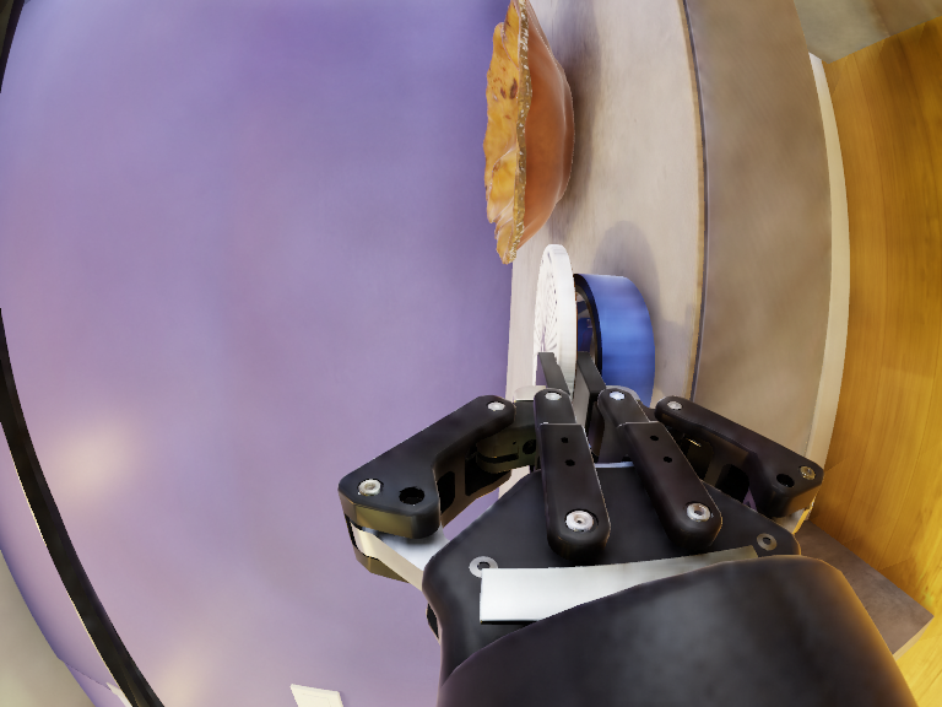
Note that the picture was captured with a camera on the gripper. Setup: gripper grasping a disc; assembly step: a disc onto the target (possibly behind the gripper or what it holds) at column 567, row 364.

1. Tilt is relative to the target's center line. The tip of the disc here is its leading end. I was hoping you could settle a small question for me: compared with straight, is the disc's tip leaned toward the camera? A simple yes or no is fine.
Yes

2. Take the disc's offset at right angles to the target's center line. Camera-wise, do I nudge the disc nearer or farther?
farther

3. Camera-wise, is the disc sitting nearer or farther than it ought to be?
nearer

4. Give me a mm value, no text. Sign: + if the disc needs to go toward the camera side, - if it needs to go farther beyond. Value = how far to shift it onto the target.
-4

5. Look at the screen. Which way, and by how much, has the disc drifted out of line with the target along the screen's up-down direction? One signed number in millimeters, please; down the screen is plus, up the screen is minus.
-8 mm
